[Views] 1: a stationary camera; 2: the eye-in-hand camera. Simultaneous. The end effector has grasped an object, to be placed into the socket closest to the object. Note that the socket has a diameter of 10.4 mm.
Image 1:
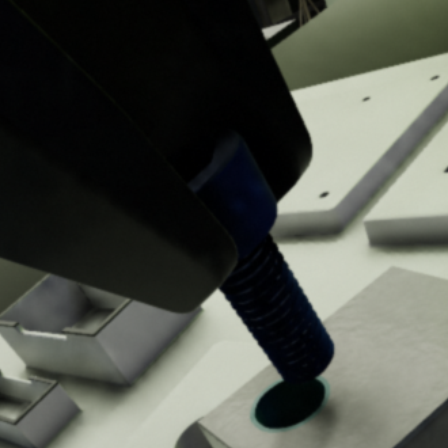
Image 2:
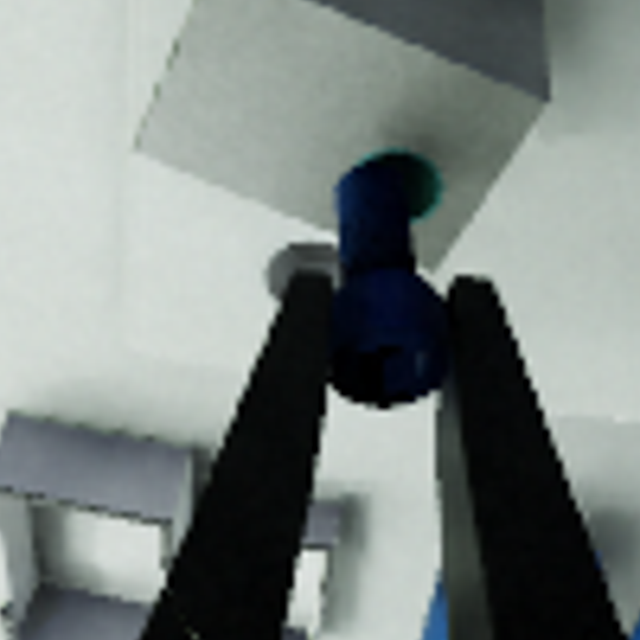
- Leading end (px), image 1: (308, 361)
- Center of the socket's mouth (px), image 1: (289, 401)
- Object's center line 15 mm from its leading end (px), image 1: (252, 274)
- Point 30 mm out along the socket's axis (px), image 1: (186, 194)
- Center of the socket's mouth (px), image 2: (395, 188)
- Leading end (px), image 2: (369, 187)
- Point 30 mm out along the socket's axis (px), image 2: (376, 367)
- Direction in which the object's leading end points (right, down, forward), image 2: [-0.02, -0.52, 0.85]
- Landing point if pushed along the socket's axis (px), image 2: (373, 162)
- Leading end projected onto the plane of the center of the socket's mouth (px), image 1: (320, 389)
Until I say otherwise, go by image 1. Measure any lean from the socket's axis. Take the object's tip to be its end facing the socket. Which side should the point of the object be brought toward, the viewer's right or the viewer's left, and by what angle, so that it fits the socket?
The viewer's left, 7°
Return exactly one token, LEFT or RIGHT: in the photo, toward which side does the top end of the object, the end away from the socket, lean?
LEFT
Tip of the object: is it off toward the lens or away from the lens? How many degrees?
Away from the lens, 5°
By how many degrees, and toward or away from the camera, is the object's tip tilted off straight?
5 degrees, away from the camera.
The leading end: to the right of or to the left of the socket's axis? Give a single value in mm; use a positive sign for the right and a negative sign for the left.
+4.6
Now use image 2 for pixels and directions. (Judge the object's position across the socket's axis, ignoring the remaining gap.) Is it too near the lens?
Yes
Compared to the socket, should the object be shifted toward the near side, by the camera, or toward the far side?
Toward the far side, 3.5 mm.
